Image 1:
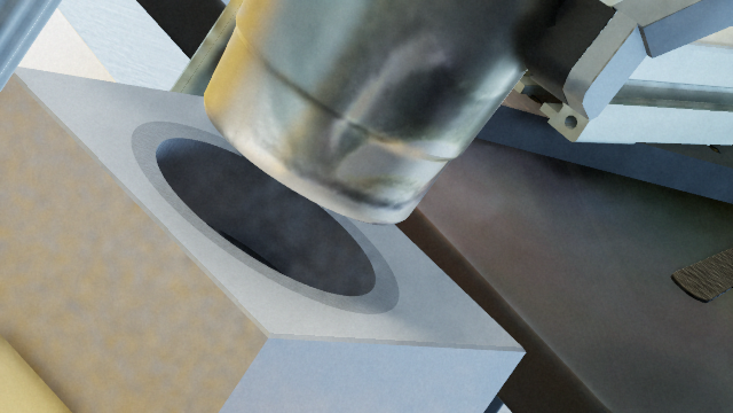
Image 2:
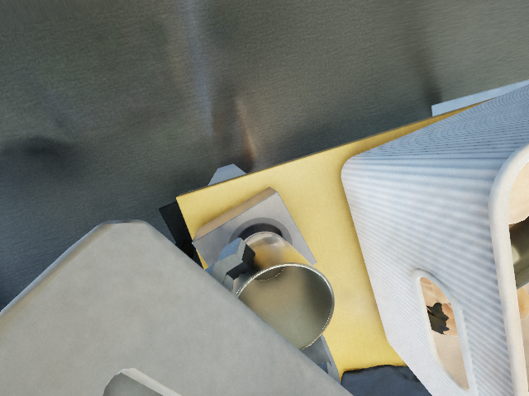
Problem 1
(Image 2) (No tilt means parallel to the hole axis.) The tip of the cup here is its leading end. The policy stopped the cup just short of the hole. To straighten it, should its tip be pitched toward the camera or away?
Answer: Its tip should be pitched away from the camera.

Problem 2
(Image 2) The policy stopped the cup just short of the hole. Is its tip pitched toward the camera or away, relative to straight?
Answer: Its tip is pitched toward the camera.

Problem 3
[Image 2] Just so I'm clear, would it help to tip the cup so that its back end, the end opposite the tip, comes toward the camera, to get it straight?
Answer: Yes
